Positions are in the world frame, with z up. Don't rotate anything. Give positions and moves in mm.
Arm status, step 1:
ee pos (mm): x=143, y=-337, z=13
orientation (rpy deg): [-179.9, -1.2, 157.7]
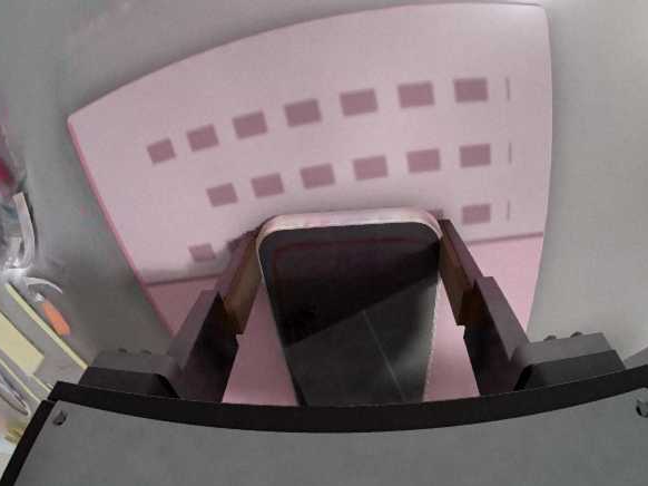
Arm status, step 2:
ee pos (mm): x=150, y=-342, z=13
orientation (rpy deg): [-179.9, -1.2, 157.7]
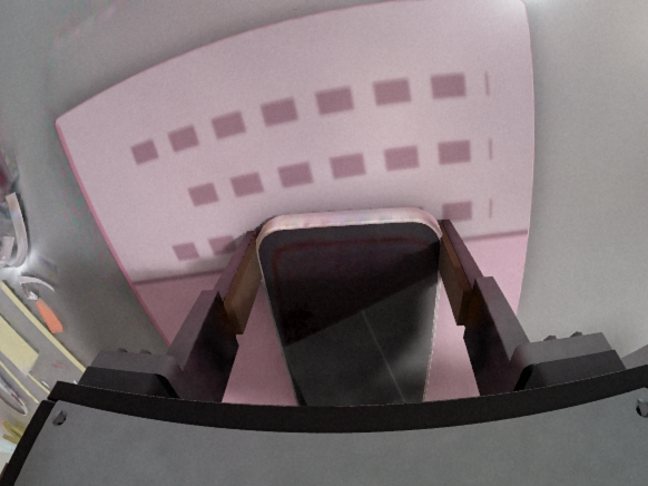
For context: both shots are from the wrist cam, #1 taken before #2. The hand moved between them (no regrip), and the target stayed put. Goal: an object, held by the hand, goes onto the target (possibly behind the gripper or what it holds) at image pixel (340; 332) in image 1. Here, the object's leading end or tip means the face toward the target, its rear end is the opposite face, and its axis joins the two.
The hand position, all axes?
x=150, y=-342, z=13
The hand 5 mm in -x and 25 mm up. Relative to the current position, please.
x=-5, y=0, z=25
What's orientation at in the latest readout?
[-179.9, -1.2, 157.7]
